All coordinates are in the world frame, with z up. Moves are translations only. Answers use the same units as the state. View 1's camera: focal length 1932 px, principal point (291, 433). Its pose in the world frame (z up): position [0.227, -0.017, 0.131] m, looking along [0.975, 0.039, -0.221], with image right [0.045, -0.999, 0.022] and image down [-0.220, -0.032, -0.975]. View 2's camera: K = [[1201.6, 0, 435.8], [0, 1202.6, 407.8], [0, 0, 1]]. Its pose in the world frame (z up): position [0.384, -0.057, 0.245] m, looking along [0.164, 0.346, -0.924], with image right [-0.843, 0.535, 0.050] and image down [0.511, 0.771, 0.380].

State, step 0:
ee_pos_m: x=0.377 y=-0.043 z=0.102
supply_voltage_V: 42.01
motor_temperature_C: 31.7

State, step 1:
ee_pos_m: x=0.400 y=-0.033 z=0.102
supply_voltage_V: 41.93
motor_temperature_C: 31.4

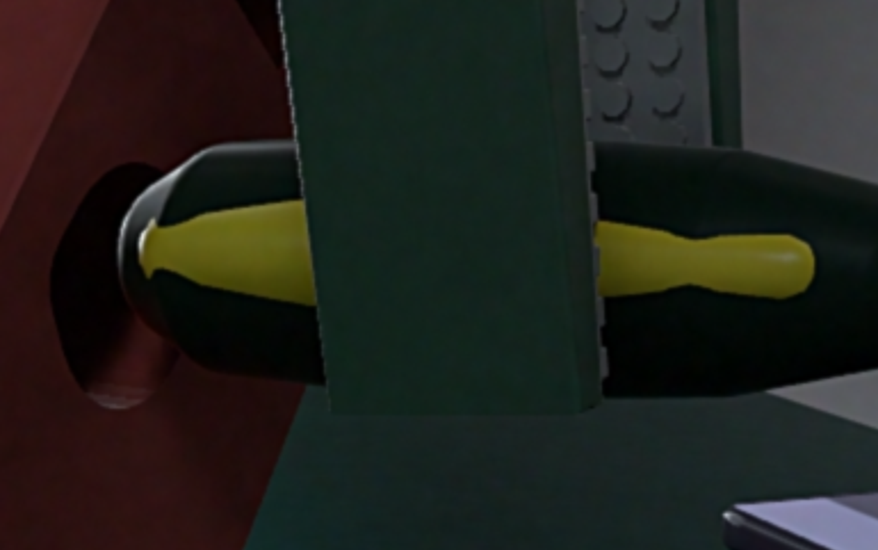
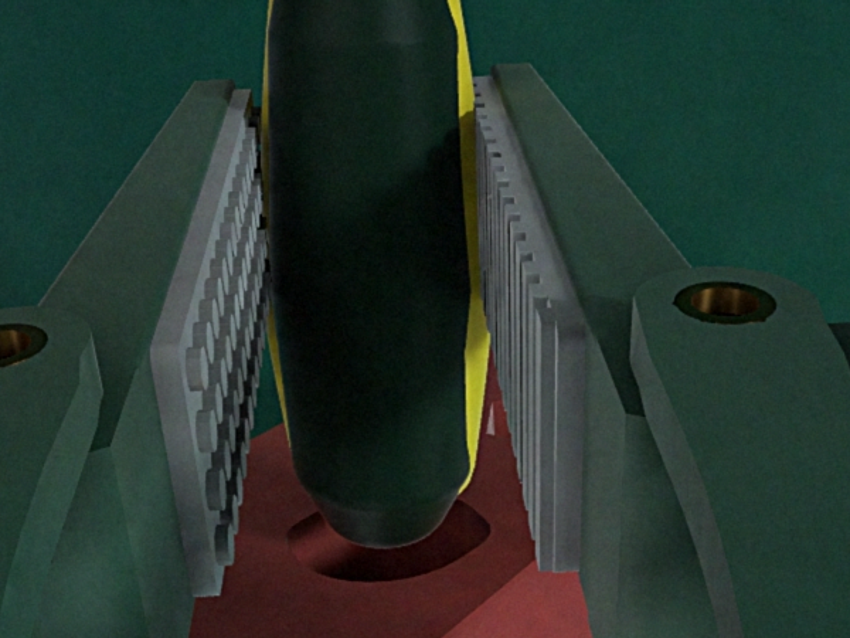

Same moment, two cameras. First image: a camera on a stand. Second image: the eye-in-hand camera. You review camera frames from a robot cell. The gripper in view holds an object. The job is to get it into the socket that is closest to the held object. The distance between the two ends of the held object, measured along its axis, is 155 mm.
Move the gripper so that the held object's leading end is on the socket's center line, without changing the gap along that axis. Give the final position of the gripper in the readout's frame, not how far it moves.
x=0.400 y=-0.033 z=0.099
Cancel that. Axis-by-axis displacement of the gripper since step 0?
x=0.023 y=0.010 z=0.000
